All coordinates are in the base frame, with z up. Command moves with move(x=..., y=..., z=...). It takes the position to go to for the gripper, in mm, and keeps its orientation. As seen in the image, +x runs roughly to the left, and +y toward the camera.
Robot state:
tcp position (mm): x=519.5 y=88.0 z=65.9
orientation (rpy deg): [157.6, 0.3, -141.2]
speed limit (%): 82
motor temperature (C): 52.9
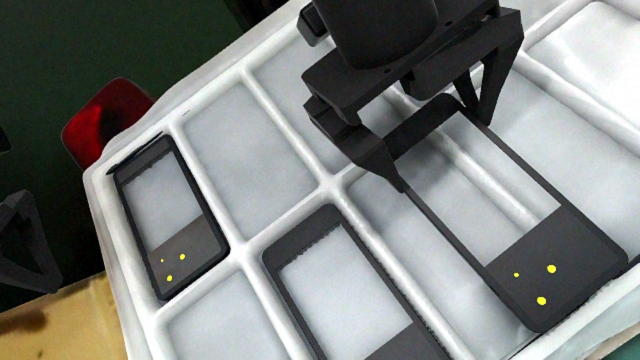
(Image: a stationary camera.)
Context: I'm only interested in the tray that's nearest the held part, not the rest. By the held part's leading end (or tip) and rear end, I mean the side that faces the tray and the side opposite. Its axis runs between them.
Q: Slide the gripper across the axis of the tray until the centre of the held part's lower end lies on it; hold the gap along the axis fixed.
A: move(x=544.8, y=103.9, z=65.9)
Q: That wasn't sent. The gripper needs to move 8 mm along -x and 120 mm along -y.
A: move(x=511.5, y=-32.0, z=65.9)
